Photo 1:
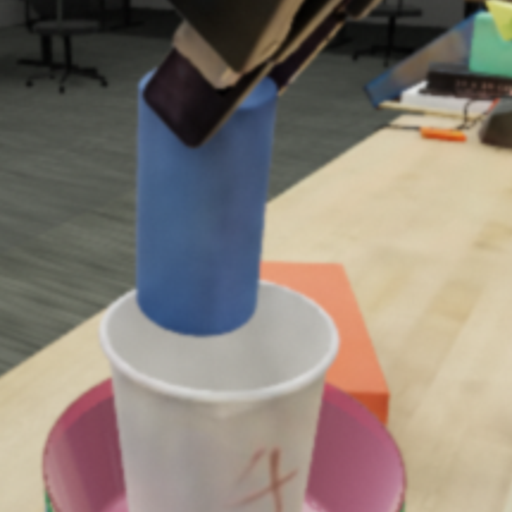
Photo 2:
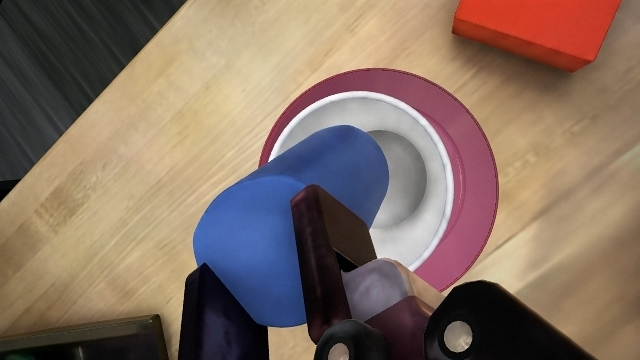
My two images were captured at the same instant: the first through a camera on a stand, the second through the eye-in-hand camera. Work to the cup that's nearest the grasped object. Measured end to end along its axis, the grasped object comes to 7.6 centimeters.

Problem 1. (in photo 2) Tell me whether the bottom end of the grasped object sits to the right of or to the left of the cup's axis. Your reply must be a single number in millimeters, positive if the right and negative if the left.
-4.6
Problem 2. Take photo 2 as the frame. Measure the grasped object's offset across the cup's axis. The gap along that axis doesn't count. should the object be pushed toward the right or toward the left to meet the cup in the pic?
toward the right
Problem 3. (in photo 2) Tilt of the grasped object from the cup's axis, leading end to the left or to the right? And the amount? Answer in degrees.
right, 1°
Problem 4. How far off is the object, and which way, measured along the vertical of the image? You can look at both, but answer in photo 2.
7.7 mm toward the top
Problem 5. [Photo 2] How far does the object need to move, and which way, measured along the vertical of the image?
7.7 mm toward the bottom
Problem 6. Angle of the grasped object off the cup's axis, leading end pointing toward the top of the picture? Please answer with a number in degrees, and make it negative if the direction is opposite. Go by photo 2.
11
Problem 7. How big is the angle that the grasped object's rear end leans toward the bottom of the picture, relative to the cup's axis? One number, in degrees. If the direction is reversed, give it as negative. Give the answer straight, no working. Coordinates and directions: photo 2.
11
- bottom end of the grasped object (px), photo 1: (196, 298)
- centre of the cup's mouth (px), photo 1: (217, 325)
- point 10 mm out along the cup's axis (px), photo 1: (218, 297)
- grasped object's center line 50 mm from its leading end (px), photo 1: (206, 162)
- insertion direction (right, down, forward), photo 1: [0.00, 0.96, 0.28]
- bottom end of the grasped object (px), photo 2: (338, 174)
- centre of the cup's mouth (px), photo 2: (353, 193)
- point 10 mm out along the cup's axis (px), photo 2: (348, 195)
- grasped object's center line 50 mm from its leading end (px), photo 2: (303, 216)
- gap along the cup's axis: 6.8 mm
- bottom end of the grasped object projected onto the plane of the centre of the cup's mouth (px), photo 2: (342, 173)
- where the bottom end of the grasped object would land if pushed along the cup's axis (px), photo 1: (196, 317)
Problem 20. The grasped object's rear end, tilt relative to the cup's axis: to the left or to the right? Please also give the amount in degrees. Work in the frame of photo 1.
right, 3°
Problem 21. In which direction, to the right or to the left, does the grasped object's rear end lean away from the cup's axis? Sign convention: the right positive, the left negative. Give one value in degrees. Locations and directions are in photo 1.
3
